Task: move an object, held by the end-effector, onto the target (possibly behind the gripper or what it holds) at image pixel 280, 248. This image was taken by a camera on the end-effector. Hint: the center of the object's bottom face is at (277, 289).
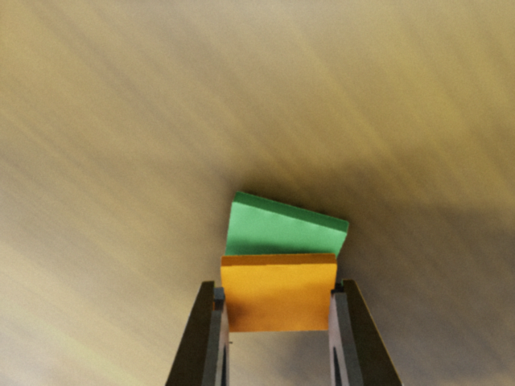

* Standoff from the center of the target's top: 6 mm
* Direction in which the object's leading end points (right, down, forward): [-0.02, -0.70, 0.72]

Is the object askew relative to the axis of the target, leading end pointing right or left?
Left

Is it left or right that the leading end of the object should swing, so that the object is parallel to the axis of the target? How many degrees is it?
Right, 14°
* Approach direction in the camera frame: [0.25, -0.77, 0.59]

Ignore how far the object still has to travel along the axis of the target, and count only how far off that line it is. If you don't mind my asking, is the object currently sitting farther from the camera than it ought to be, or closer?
farther

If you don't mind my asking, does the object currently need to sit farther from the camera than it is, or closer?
closer

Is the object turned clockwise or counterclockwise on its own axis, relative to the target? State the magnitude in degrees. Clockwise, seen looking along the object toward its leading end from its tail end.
Counterclockwise, 8°

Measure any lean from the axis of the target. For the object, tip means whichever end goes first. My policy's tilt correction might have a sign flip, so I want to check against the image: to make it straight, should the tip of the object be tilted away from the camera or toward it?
The tip should be tilted toward the camera.

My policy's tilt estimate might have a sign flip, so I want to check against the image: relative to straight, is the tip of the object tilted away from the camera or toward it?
The tip is tilted away from the camera.

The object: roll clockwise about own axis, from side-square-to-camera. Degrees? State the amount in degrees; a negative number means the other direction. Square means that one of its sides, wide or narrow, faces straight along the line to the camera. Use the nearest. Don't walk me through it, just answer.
3
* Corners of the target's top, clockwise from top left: (231, 201), (347, 234), (323, 289), (223, 260)

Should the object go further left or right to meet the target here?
left

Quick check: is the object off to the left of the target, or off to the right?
It's off to the right.

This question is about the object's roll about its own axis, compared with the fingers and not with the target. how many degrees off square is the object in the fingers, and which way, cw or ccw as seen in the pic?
2° cw
